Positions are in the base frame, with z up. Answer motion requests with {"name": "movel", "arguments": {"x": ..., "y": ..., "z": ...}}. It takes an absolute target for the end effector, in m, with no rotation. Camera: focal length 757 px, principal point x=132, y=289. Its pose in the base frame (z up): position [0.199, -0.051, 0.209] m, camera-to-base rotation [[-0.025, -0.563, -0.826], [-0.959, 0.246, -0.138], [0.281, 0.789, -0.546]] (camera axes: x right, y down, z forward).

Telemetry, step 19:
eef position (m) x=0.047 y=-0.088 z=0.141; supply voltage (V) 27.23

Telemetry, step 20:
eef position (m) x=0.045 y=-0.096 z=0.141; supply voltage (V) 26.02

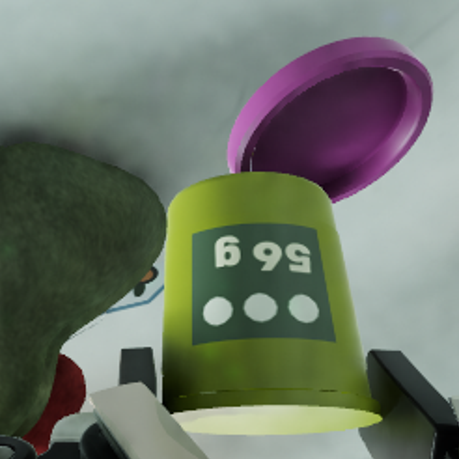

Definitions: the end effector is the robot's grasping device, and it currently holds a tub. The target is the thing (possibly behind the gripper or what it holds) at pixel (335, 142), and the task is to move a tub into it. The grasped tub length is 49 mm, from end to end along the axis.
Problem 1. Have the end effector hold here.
{"name": "movel", "arguments": {"x": 0.045, "y": -0.096, "z": 0.141}}

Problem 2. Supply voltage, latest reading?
26.02 V
